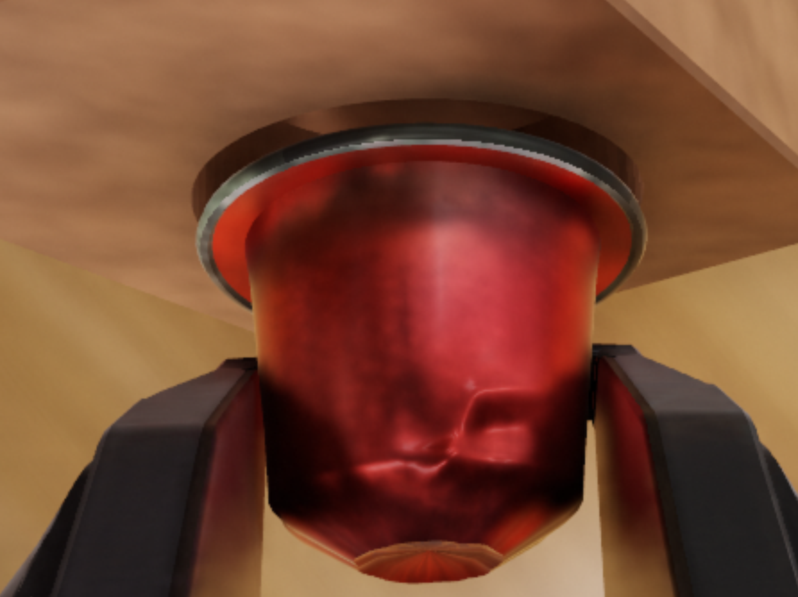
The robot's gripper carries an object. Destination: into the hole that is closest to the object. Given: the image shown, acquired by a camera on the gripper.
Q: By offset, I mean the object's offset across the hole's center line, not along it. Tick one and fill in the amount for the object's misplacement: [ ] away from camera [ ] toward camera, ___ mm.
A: Toward camera, 3 mm

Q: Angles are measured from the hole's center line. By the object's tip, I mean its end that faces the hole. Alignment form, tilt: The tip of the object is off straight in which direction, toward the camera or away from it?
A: The tip is off straight by 6° away from the camera.

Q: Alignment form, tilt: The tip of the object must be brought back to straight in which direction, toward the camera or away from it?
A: The tip must be brought back 6° toward the camera.

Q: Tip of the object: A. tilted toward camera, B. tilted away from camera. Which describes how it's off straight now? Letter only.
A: B
